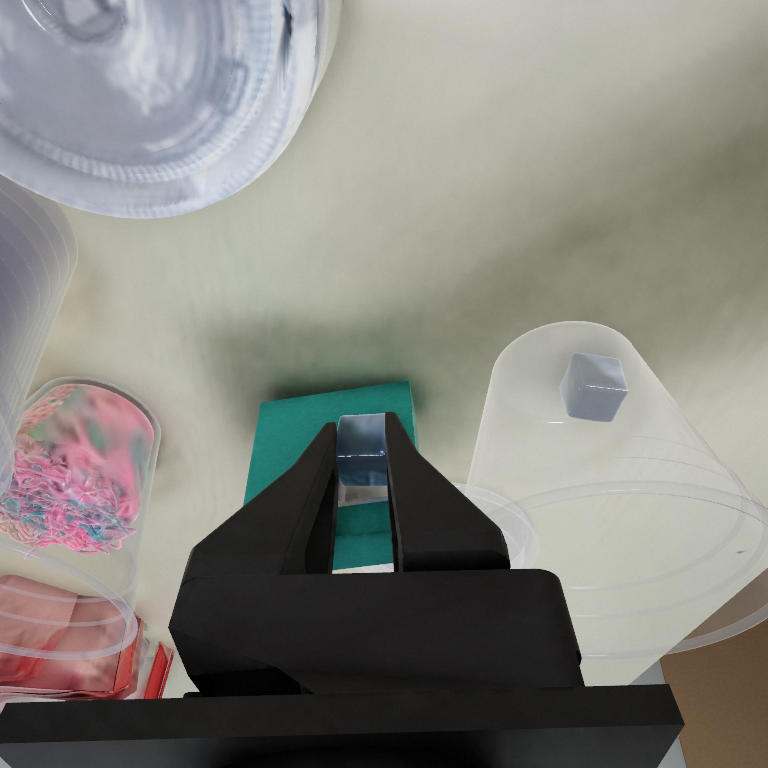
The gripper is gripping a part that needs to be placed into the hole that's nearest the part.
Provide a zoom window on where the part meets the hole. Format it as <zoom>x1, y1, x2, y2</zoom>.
<zoom>290, 370, 450, 530</zoom>
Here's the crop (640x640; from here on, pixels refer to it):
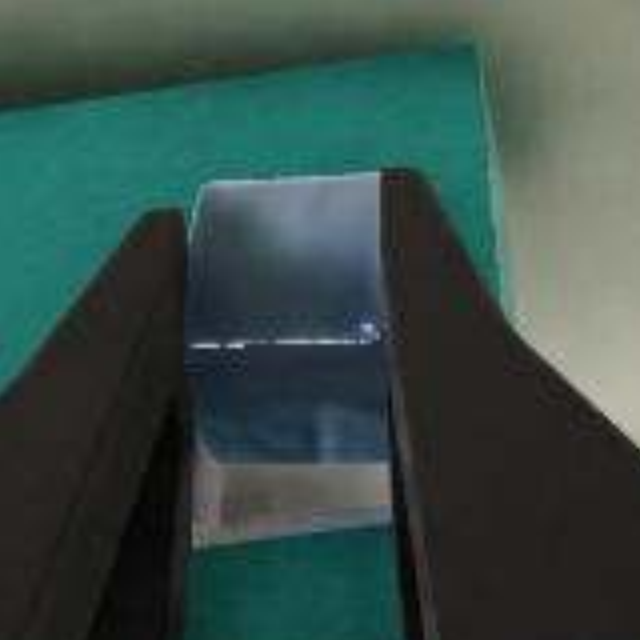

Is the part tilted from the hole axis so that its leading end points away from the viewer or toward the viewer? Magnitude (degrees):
away, 5°

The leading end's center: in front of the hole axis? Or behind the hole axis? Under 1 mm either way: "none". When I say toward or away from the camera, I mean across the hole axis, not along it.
in front

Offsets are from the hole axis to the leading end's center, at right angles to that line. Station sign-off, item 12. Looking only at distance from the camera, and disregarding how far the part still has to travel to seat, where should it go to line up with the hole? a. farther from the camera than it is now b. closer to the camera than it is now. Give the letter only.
a

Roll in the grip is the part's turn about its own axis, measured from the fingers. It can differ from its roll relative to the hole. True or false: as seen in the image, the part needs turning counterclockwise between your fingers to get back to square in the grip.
True

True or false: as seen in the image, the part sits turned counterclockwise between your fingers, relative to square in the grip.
False

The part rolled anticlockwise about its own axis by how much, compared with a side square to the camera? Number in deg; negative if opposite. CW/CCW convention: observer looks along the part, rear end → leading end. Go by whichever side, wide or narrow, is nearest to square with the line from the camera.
-21

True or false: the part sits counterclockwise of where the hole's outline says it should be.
False.

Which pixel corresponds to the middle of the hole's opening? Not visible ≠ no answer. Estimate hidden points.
[309, 415]

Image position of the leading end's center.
[325, 381]

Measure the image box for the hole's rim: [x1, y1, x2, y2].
[187, 308, 436, 529]

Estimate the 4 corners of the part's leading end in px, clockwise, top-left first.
[231, 297], [439, 292], [425, 471], [205, 474]

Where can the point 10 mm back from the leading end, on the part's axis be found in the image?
[302, 313]

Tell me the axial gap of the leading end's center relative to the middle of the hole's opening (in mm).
6.2 mm

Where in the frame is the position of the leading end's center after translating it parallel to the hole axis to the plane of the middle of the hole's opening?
[338, 425]
